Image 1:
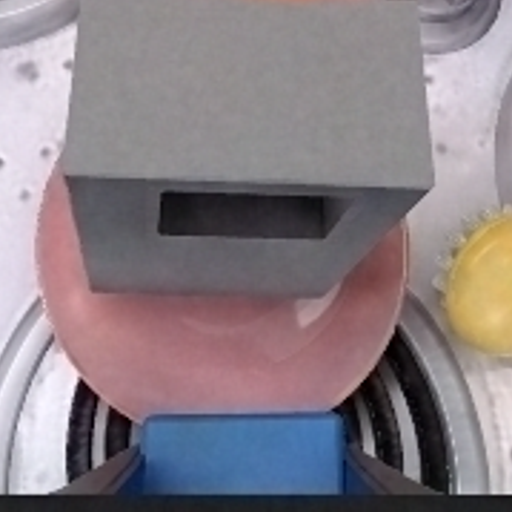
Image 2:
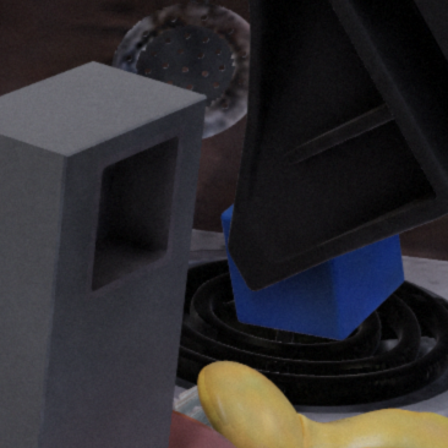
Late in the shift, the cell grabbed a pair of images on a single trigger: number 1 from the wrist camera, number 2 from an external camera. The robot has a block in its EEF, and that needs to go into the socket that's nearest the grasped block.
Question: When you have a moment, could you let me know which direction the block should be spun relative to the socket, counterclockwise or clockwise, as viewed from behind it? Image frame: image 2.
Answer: Clockwise

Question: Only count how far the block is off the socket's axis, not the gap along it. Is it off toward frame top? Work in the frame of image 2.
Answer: Yes

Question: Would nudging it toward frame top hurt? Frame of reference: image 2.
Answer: Yes

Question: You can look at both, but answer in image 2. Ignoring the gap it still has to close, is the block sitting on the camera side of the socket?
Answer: Yes

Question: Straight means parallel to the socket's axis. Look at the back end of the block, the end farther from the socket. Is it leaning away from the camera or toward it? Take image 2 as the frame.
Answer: Toward it

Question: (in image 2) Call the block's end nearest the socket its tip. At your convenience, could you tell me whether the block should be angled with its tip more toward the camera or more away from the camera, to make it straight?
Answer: Toward

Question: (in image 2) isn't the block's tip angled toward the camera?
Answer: no

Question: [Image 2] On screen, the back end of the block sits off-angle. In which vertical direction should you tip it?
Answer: Down

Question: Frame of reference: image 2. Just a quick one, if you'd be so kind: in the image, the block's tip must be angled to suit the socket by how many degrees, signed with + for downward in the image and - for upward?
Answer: -7.9°
